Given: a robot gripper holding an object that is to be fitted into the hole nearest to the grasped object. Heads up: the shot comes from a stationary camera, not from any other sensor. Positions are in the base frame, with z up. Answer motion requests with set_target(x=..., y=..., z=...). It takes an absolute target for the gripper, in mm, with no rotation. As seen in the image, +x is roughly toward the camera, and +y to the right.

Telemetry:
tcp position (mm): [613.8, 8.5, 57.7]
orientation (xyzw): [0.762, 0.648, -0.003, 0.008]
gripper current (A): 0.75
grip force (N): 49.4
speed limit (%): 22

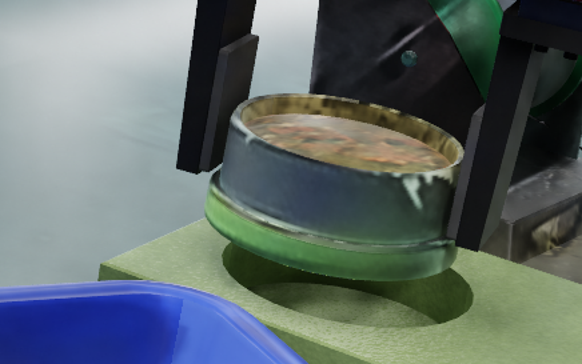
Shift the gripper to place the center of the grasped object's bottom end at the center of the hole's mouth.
set_target(x=607.9, y=15.4, z=43.9)
